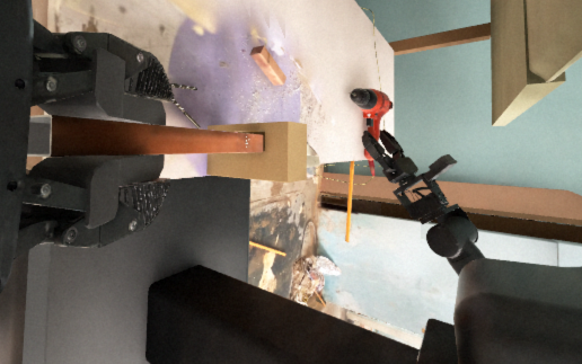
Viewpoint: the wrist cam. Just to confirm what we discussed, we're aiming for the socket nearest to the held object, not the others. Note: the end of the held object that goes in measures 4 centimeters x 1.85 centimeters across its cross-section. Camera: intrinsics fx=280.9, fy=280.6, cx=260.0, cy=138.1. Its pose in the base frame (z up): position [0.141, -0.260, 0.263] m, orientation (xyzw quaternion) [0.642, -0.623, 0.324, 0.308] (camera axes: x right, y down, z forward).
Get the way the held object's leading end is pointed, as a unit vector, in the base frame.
[0.00, -0.99, -0.15]
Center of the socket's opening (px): (248, 140)

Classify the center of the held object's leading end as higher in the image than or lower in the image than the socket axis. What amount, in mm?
Lower, 3.1 mm

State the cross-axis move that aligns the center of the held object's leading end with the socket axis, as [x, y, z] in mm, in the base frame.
[3.2, 0.0, -1.9]

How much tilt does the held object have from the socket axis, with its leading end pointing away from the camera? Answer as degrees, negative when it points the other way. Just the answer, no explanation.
8
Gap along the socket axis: 5.5 mm

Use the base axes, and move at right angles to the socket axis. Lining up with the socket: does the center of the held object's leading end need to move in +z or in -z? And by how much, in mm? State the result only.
-z, 1.9 mm
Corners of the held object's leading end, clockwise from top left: (231, 135), (263, 134), (263, 152), (231, 152)
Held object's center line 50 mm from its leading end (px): (218, 142)
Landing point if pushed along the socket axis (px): (249, 143)
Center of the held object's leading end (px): (246, 143)

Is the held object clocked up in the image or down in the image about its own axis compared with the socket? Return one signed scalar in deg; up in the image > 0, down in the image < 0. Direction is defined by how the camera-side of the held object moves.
1
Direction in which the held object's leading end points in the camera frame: [0.48, 0.03, 0.88]

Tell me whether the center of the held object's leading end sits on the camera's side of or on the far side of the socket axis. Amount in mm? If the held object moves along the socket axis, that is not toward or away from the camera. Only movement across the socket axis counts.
Camera's side, 2.0 mm
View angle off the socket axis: 39°
